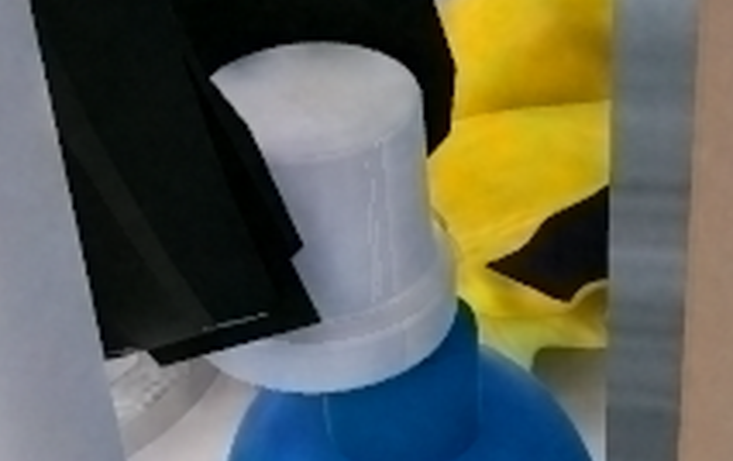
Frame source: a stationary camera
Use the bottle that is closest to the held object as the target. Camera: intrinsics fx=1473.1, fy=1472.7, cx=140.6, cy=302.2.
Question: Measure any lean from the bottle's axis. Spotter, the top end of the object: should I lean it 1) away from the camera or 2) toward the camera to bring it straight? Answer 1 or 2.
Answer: 1

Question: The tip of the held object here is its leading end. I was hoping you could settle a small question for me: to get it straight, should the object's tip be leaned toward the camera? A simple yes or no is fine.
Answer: Yes

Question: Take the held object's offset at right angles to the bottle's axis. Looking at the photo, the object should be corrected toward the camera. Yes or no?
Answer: No

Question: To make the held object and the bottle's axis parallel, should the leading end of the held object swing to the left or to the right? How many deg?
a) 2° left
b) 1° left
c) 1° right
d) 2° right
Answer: d

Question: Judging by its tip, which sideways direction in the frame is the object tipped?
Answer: Left

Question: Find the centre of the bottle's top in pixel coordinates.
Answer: (395, 323)

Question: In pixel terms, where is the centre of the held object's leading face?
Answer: (320, 309)

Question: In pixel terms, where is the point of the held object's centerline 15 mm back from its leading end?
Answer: (309, 176)

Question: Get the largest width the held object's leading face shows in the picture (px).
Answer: 269 px

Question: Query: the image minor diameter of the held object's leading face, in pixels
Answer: 162 px

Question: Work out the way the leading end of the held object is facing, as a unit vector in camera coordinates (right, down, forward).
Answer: [0.14, 0.80, 0.59]

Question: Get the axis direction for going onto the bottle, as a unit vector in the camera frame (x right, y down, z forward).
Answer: [0.16, 0.82, 0.55]

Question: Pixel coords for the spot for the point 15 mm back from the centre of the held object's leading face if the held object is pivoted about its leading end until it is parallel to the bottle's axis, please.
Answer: (304, 172)

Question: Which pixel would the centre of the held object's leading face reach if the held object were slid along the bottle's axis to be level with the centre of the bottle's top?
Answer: (323, 337)

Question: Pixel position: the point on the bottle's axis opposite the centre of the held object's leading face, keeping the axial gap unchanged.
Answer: (393, 294)

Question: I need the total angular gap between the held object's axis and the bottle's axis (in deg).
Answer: 3°
